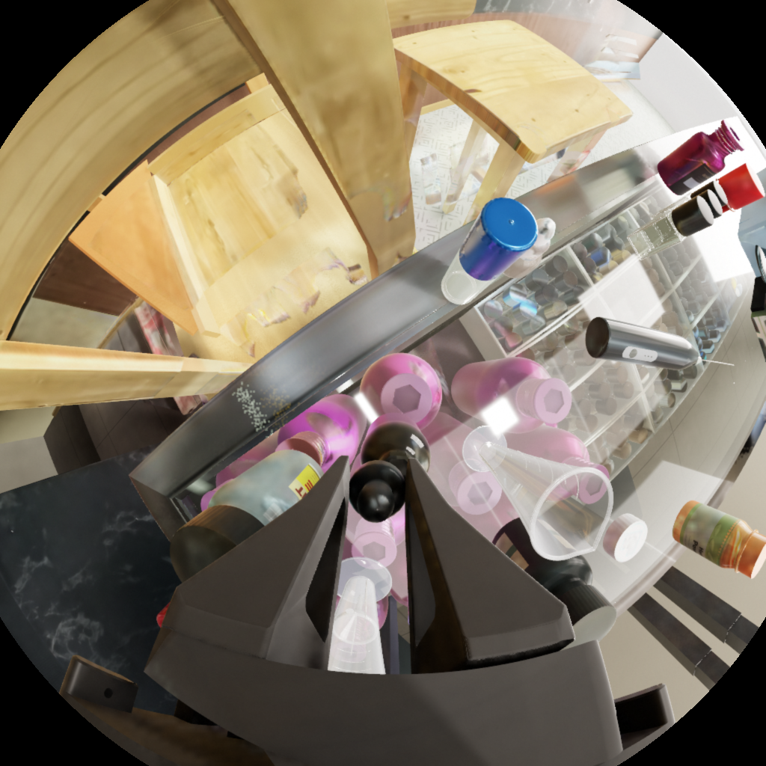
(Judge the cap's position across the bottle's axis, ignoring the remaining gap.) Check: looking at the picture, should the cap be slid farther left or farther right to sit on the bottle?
Farther right
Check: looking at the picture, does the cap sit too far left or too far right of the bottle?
Too far left
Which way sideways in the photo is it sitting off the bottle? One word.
left
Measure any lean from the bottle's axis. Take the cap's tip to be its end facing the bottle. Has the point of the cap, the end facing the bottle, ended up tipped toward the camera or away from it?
Away from it
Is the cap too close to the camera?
No.
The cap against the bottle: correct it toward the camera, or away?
toward the camera
